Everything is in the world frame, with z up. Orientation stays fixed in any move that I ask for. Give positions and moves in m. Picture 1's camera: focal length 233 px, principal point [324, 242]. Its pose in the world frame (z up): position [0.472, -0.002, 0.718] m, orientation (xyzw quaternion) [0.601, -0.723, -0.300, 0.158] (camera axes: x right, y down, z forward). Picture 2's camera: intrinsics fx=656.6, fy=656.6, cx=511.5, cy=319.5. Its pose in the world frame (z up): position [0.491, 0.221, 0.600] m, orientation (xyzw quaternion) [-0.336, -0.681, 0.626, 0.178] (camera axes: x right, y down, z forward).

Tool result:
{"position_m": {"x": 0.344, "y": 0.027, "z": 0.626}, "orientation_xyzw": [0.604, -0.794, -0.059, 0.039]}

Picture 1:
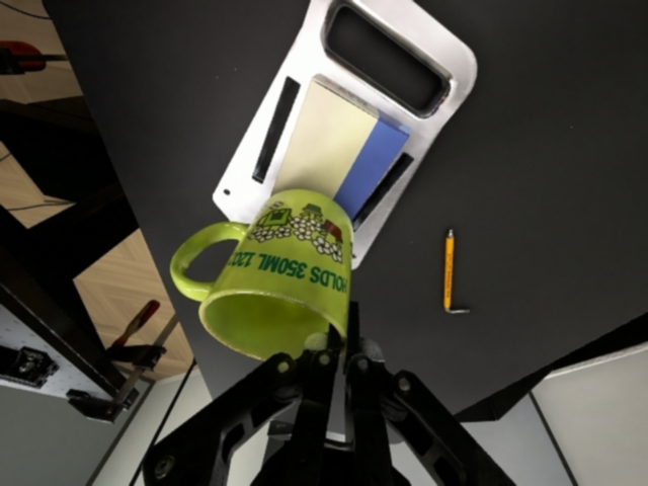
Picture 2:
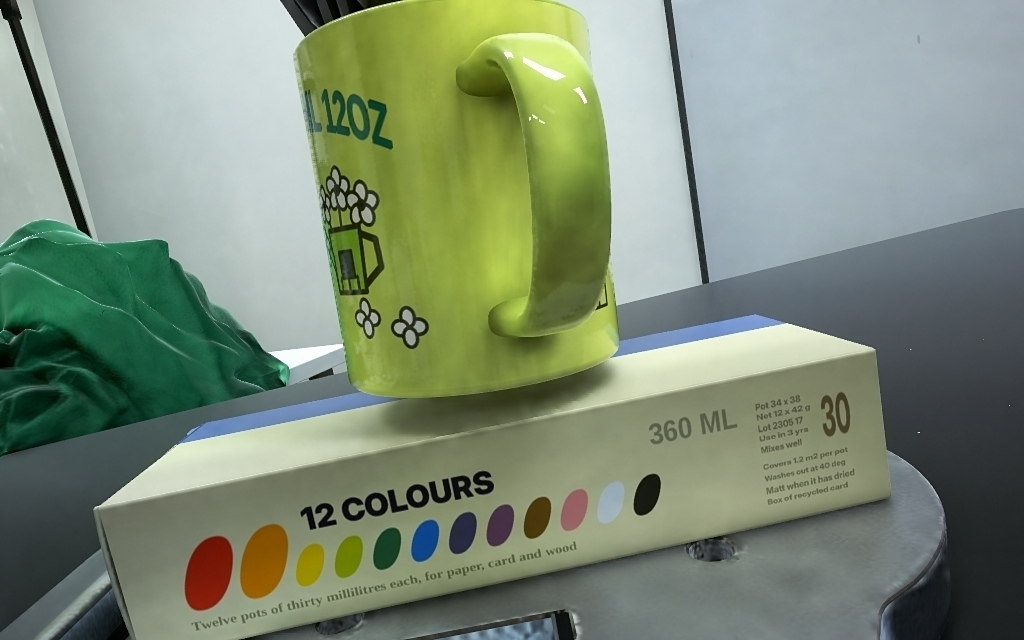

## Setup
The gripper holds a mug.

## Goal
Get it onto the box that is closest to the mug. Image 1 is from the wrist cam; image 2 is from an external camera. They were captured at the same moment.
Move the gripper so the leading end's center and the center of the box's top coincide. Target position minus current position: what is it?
{"x": 0.003, "y": 0.002, "z": -0.008}

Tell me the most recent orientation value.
[0.604, -0.794, -0.059, 0.039]

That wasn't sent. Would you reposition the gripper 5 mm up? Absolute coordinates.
{"x": 0.344, "y": 0.027, "z": 0.631}
